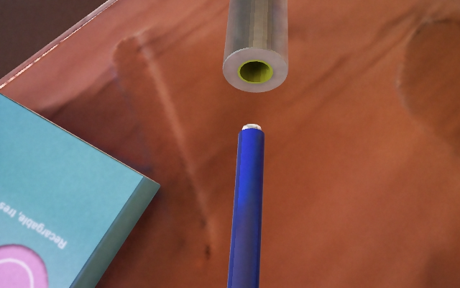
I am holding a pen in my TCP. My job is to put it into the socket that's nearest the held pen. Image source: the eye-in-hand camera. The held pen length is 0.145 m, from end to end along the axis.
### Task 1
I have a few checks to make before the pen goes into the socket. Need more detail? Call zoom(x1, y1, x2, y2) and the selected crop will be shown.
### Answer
zoom(110, 0, 360, 250)
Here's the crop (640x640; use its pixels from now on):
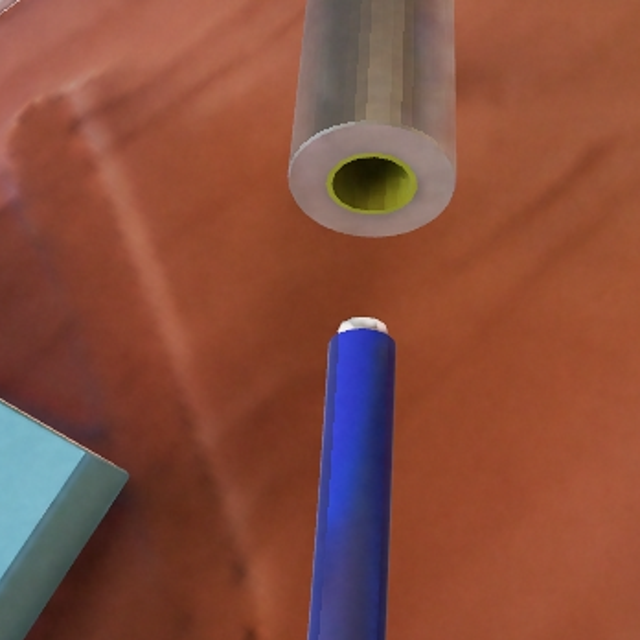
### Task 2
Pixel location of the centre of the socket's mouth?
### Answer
(371, 185)
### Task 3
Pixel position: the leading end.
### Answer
(363, 328)
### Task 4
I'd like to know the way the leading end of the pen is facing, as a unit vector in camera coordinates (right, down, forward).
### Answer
[0.08, -0.89, 0.45]
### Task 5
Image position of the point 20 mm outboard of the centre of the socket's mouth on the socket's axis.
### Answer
(366, 283)
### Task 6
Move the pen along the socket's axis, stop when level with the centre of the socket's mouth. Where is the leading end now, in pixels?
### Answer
(371, 152)
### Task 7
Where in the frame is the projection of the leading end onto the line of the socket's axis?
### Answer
(363, 357)
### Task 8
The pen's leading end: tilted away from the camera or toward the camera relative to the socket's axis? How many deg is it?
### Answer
Toward, 3°
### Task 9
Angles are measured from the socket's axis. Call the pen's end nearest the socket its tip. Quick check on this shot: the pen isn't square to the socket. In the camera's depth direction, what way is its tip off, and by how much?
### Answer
Toward the camera, 3°
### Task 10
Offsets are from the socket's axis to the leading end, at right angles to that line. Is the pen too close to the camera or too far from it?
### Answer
Too close
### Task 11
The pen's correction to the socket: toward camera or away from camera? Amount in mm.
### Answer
Away from camera, 7.7 mm.
